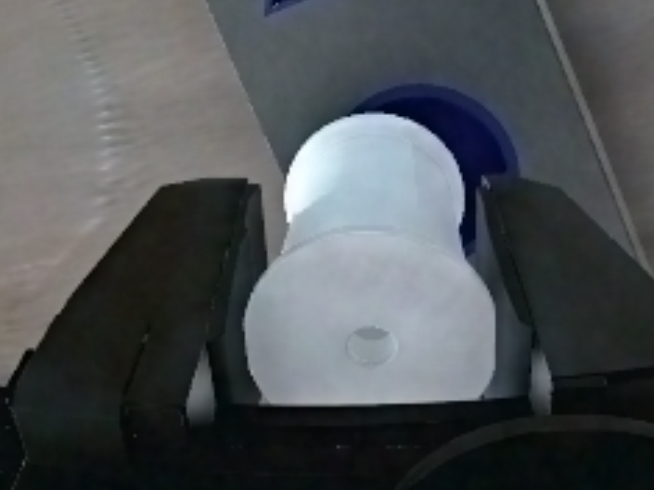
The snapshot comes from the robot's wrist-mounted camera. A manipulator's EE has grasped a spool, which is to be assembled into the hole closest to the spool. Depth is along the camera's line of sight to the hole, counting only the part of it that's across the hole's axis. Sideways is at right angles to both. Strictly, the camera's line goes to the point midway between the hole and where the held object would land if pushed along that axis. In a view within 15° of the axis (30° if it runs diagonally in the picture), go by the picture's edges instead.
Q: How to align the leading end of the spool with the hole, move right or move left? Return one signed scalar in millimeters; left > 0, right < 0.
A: -6.3
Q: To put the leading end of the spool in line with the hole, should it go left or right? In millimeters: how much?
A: 6.3 mm right
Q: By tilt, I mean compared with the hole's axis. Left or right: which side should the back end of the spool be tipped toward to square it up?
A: Left
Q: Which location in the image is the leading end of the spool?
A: [374, 197]
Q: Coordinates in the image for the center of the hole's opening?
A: [422, 177]
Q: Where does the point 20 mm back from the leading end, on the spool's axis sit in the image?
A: [373, 245]
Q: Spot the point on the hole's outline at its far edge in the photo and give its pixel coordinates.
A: [391, 246]
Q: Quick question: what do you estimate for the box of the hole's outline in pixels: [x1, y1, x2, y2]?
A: [339, 96, 506, 253]
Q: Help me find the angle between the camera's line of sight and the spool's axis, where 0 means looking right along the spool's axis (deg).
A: 21
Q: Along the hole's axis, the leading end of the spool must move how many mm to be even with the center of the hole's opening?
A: 11.9 mm
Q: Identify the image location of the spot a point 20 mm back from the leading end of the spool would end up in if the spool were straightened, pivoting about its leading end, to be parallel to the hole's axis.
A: [350, 244]
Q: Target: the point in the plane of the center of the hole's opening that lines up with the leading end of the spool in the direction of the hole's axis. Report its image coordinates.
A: [386, 174]
